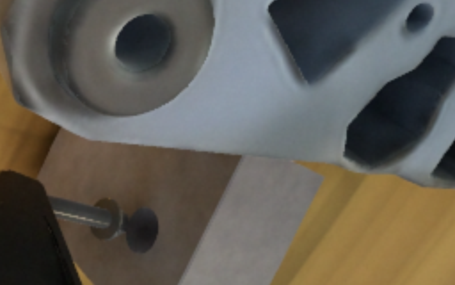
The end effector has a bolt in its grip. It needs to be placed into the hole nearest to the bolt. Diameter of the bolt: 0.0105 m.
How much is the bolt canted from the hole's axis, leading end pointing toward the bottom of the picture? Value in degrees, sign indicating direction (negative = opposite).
-3
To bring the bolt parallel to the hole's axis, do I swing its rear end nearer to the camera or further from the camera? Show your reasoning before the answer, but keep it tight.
If it were straight, the bolt would be seen about 50° from end-on
It's seen about 40° from end-on
Its rear end leans 50 - 40 = 10° nearer to the camera, so its leading end points further from the camera
Answer: further
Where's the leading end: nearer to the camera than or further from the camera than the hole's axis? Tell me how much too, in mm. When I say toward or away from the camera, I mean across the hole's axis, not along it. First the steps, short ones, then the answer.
Leading end at (119, 222), hole at (141, 230)
Gap along the axis ≈ 2.9 mm
Pushed straight in, it lands at (127, 225)
Its miss has a component of 15.0 px further from the camera
Scale that way ≈ 2.62 px/mm
Offset = 15.0 / 2.62 = 5.7 mm
Answer: 5.7 mm further
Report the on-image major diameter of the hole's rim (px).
48
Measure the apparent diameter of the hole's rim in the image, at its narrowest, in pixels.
32
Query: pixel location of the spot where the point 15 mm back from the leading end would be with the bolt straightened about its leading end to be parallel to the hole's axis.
(74, 207)
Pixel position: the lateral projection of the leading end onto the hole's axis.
(133, 227)
